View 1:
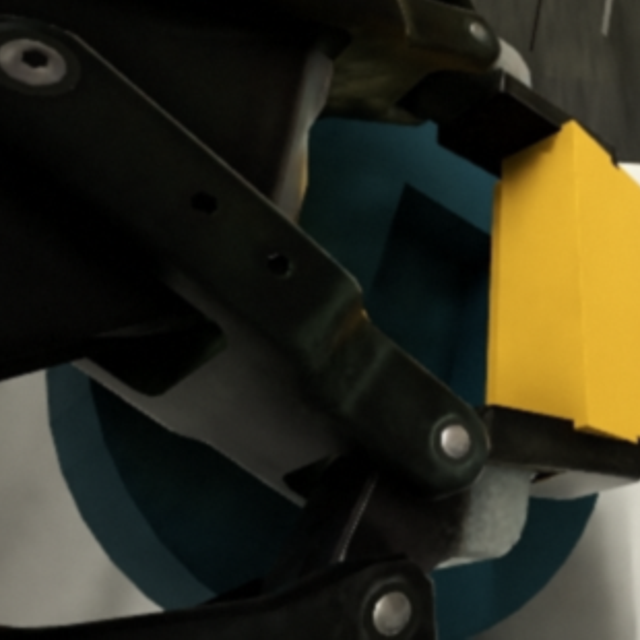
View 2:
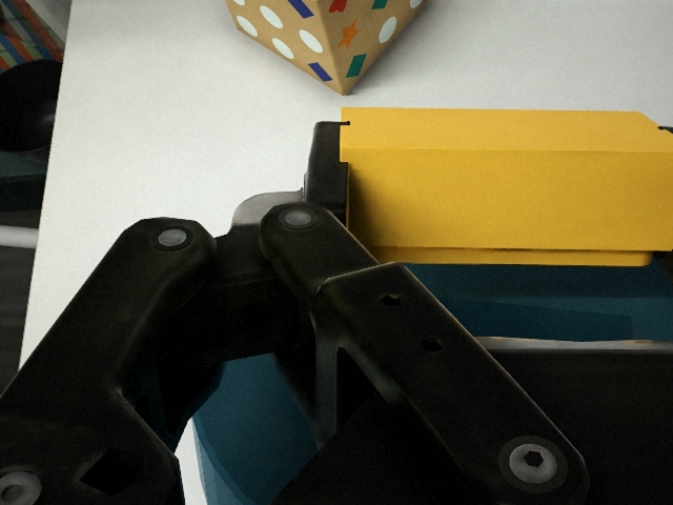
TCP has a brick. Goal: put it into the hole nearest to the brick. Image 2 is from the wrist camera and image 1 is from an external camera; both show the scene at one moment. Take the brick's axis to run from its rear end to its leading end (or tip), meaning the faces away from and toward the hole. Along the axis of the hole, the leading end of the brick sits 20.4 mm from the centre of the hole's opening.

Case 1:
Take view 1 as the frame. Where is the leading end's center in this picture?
(529, 314)
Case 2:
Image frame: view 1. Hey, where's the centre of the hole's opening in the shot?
(433, 324)
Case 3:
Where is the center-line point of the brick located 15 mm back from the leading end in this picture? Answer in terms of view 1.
(586, 294)
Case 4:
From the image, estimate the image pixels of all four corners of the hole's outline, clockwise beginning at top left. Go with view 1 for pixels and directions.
(405, 181), (507, 246), (466, 493), (319, 446)
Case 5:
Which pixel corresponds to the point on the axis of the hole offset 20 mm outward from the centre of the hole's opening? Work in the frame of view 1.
(491, 293)
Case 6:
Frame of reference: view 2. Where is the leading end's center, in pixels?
(492, 239)
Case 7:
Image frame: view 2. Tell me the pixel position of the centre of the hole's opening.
(480, 346)
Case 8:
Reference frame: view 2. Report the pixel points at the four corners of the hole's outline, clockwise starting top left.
(342, 287), (630, 315), (653, 420), (315, 381)
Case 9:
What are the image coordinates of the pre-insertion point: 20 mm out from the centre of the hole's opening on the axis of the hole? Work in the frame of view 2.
(490, 268)
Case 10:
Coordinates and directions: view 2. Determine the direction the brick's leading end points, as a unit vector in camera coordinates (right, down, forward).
[-0.01, 0.92, 0.39]
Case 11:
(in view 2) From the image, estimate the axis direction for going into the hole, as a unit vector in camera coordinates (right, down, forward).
[0.01, 0.84, 0.54]
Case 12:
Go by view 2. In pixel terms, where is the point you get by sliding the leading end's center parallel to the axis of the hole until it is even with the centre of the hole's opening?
(483, 317)
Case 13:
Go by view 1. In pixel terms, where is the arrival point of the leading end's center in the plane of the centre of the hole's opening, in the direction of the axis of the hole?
(469, 343)
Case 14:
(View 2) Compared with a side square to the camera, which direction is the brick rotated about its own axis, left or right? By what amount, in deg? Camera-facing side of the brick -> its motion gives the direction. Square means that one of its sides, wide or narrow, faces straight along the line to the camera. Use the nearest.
12 degrees right
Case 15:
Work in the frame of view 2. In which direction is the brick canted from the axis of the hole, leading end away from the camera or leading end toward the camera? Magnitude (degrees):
10 degrees toward
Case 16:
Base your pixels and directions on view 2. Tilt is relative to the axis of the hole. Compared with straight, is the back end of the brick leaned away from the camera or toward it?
Away from the camera
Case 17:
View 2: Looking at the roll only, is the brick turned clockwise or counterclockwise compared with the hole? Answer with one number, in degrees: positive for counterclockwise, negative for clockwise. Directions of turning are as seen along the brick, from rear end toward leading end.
+9
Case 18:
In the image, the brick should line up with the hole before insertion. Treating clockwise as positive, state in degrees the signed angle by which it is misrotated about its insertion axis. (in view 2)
-9°
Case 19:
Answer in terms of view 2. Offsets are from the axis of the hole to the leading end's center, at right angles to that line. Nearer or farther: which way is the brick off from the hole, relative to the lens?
Farther
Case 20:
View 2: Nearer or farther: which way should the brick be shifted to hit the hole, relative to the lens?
Nearer
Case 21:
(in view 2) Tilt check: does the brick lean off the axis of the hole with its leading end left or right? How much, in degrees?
1 degree right
